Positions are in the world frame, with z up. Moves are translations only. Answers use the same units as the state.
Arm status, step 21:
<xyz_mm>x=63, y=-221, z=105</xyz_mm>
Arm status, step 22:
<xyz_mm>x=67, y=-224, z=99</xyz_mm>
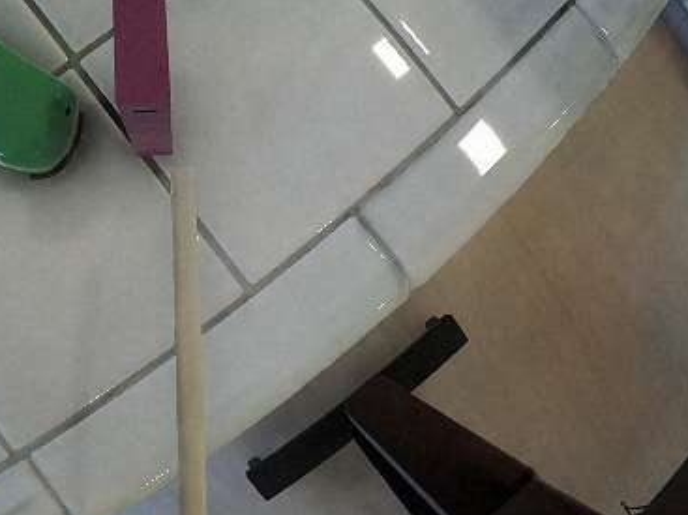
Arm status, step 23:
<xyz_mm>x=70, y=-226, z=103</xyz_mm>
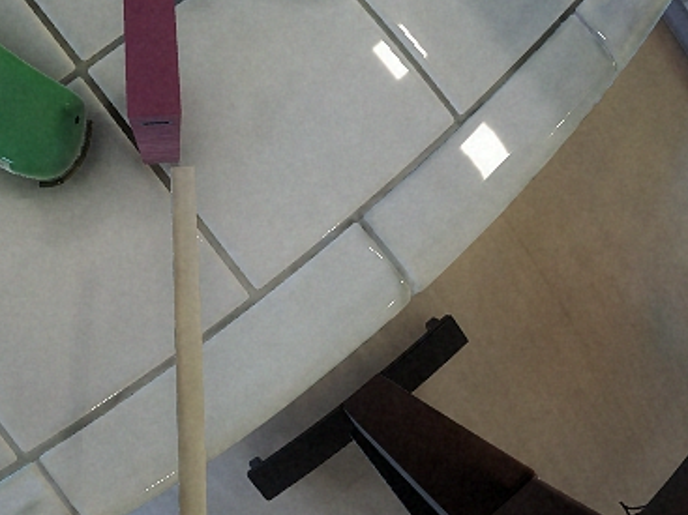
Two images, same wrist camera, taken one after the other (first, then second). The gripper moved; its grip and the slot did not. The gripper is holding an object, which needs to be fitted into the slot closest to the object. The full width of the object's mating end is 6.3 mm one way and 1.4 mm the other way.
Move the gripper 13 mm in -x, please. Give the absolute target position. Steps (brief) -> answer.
Now at x=70, y=-226, z=103
Move by x=-13, y=0, z=0
x: 70 - 13 = 57
y: -226 + 0 = -226
z: 103 + 0 = 103
So: x=57, y=-226, z=103
